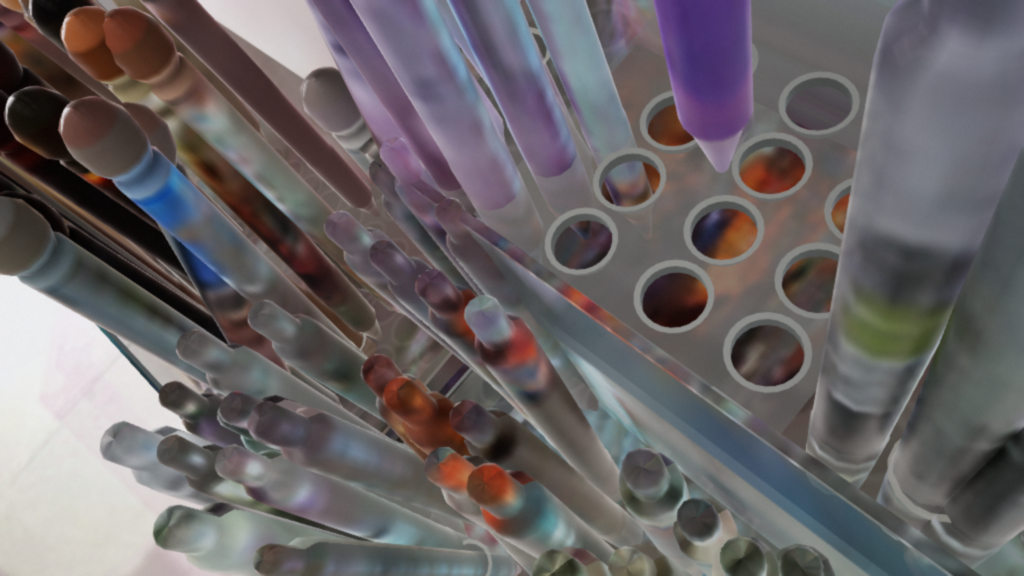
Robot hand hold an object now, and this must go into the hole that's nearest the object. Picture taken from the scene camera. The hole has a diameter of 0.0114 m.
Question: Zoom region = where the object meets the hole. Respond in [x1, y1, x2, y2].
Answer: [600, 80, 890, 370]
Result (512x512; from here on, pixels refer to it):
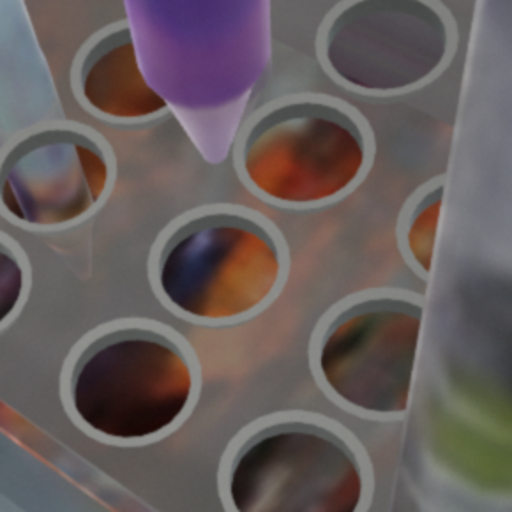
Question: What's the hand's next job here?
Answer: It's lined up and straight, so slide it straight in.
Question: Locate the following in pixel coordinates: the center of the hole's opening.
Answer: (217, 263)
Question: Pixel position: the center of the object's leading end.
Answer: (215, 160)
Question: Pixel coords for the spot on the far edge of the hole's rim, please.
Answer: (211, 213)
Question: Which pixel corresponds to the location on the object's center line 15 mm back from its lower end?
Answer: (204, 58)
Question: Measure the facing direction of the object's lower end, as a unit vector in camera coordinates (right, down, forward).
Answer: [0.28, 0.42, 0.86]
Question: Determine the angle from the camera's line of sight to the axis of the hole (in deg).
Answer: 28.0 degrees
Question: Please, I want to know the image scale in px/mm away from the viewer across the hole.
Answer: 8.9
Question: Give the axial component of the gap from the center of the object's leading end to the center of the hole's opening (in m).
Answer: 0.0173 m
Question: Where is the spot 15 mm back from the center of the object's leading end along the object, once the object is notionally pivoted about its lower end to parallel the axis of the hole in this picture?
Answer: (203, 61)
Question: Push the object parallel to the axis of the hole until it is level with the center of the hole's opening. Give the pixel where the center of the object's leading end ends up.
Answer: (227, 252)
